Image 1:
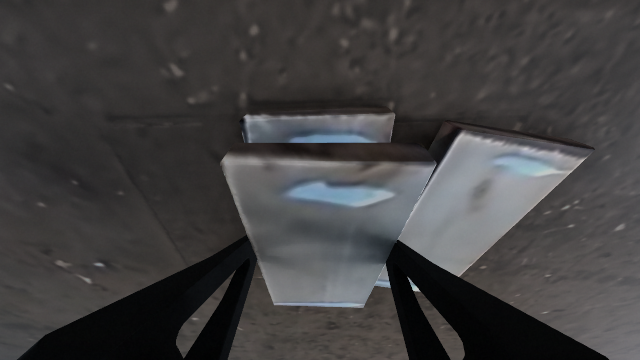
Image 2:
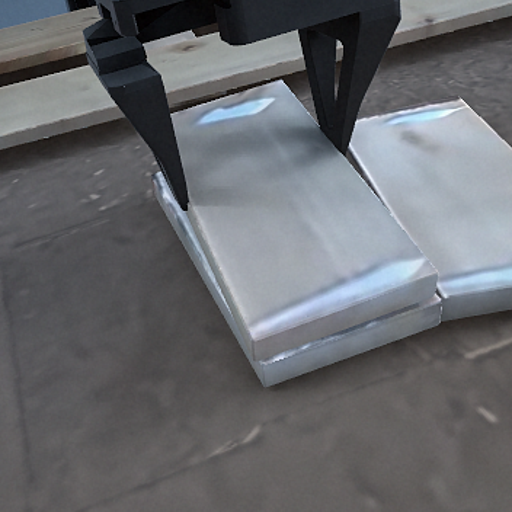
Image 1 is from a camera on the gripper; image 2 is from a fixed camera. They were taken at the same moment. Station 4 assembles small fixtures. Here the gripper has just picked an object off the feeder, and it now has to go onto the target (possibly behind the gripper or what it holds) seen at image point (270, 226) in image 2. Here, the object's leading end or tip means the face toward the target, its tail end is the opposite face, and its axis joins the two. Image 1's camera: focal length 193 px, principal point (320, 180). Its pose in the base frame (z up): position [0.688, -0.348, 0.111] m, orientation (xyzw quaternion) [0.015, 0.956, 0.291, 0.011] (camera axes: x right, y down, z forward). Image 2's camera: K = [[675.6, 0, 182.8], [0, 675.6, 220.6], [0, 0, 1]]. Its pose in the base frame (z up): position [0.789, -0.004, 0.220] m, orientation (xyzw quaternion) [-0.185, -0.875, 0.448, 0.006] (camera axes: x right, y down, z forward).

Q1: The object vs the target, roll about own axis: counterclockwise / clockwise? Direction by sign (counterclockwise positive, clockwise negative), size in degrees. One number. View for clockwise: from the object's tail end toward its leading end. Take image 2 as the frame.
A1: -3
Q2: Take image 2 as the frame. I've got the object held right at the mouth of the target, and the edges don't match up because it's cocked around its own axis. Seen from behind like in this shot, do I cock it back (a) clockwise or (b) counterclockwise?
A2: b
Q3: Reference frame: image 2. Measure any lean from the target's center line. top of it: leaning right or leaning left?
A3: right
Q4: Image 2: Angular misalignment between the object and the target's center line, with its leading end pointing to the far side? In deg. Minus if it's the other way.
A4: 7
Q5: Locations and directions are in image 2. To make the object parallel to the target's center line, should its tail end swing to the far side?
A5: yes
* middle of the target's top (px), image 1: (319, 227)
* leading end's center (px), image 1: (320, 243)
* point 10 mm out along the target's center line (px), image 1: (319, 239)
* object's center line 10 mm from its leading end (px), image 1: (320, 257)
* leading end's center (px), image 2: (270, 207)
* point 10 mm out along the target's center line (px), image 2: (268, 210)
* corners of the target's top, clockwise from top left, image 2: (146, 174), (274, 132), (443, 299), (264, 369)
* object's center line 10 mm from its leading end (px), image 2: (269, 191)
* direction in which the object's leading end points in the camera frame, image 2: [0.13, 0.71, 0.69]
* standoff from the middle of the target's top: 12 mm
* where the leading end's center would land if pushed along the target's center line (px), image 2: (272, 227)
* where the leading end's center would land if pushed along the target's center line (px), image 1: (320, 229)
